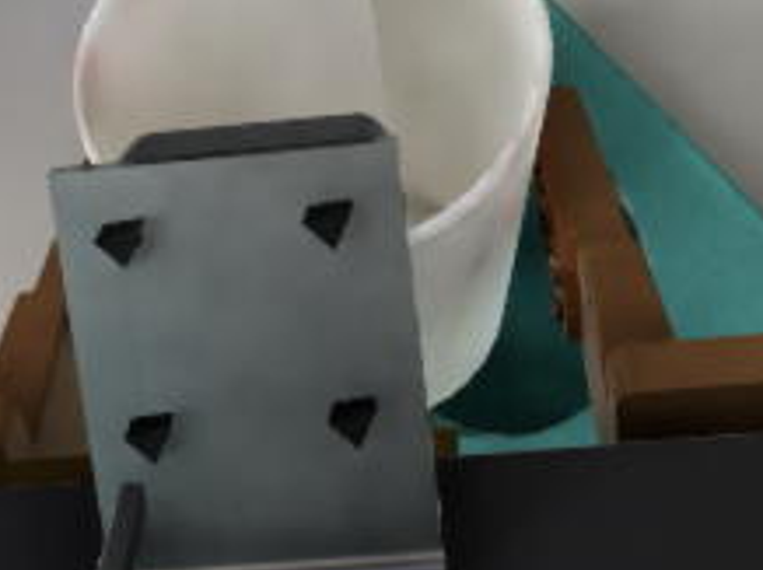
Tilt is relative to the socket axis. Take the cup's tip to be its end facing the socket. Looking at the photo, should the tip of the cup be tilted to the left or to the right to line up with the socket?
To the right.
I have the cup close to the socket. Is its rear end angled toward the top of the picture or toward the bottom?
Top
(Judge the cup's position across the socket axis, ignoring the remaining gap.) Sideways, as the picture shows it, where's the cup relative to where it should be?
Too far left
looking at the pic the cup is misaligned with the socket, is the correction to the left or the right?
to the right
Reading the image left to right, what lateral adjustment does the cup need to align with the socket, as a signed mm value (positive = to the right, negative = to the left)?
+18.0 mm
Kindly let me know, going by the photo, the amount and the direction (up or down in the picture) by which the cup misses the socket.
Down, 4.7 mm
